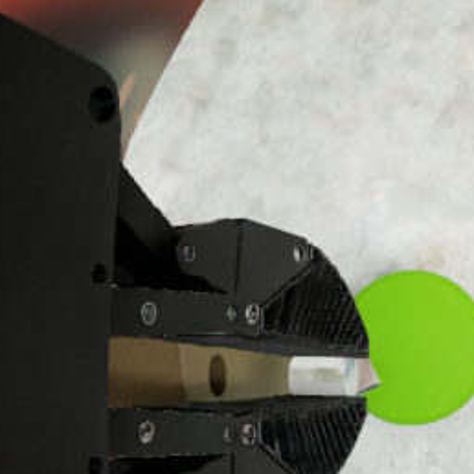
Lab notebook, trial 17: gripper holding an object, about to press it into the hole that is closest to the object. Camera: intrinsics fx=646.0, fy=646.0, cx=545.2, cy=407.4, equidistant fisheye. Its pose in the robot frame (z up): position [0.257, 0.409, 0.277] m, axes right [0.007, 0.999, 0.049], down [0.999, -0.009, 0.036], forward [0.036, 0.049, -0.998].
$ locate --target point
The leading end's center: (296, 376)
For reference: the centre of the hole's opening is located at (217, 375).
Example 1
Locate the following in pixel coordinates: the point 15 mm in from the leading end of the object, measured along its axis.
(339, 376)
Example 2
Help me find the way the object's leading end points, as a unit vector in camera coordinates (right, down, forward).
[-1.00, -0.03, 0.07]
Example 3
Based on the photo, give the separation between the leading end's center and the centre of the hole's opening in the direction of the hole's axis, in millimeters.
26.4 mm
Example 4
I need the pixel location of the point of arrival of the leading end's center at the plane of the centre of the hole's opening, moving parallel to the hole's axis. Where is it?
(221, 377)
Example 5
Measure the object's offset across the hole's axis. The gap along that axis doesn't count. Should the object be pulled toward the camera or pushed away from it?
pulled
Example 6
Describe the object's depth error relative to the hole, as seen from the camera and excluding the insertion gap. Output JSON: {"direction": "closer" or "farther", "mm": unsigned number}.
{"direction": "farther", "mm": 2.5}
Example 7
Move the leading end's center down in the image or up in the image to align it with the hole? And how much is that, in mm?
Up, 0.7 mm
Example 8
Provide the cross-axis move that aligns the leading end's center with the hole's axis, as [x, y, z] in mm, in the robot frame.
[-0.6, 0.0, 2.5]
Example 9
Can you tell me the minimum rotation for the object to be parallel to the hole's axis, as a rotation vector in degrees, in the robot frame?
[-7, 0, 2]
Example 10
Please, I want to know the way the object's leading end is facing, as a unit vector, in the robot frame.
[-0.03, -0.99, -0.12]
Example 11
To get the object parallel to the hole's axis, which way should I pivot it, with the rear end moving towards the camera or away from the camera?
Away
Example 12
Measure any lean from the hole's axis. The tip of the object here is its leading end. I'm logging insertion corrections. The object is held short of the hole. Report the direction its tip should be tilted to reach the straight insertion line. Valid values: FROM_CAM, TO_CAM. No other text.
TO_CAM
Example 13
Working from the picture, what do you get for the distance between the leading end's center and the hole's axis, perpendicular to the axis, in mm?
2.6 mm
